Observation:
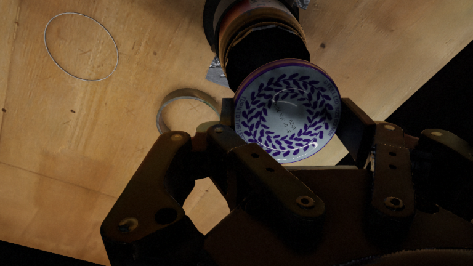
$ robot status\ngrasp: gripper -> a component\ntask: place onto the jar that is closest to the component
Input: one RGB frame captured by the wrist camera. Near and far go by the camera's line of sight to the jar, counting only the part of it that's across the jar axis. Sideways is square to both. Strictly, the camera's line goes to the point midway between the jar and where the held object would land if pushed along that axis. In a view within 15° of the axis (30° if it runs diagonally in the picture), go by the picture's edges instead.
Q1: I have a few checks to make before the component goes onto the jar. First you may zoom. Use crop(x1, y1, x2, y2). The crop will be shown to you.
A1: crop(160, 0, 410, 250)
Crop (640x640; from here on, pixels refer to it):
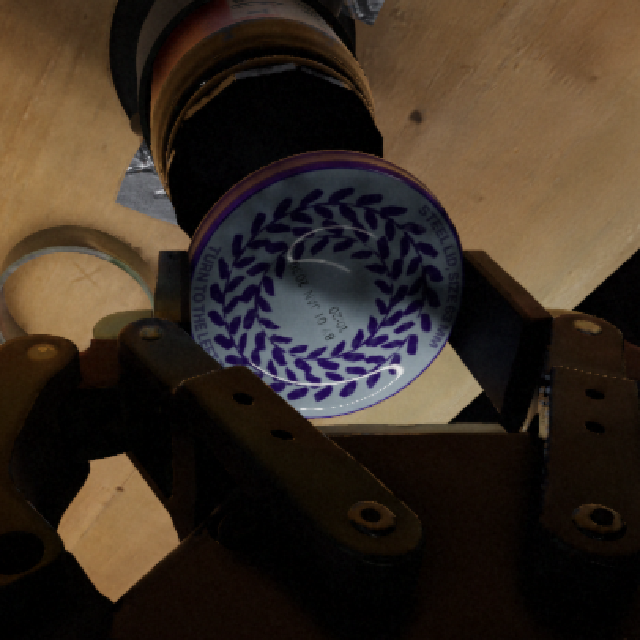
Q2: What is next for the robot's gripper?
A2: Swing the component's back end 3.0° to the left and 6.6° away from the viewer, pivoting on its leading end. Move the component 2 mm to the left and 12 mm toward the viewer. Then guide it straight on.
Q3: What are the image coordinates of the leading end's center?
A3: [318, 290]
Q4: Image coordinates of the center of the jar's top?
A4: [276, 182]
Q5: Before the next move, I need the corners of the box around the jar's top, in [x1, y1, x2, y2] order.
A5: [169, 71, 383, 274]
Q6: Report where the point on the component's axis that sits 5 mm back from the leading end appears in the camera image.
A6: [323, 299]
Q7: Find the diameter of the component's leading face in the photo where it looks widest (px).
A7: 285 px
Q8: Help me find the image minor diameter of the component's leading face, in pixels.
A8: 248 px
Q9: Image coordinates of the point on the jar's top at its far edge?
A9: [305, 269]
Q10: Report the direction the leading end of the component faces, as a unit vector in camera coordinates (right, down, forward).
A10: [-0.04, -0.48, 0.88]
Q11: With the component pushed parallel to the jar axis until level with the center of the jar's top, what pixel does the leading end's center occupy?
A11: [294, 216]
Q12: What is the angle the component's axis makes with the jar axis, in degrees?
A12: 7.2°
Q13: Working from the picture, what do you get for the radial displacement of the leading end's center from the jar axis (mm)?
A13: 12 mm
